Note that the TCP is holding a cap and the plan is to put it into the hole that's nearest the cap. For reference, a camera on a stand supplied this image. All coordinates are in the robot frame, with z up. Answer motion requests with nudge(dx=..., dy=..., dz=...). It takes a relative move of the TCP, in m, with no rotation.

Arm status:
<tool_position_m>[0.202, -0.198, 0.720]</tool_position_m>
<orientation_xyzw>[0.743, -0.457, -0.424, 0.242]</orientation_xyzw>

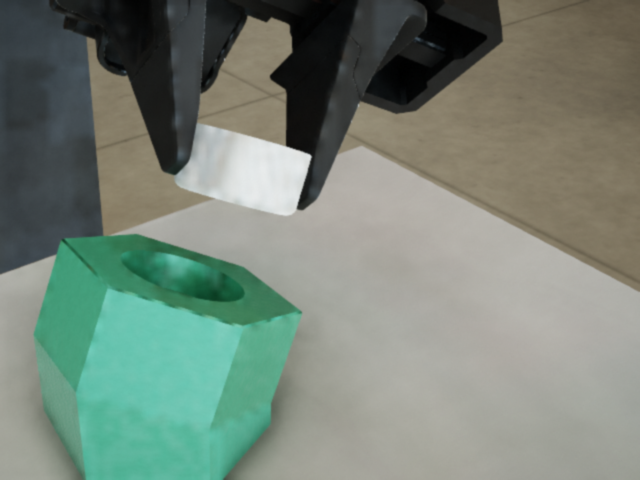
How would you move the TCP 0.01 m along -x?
nudge(dx=-0.010, dy=0.000, dz=0.000)
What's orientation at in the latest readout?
[0.743, -0.457, -0.424, 0.242]
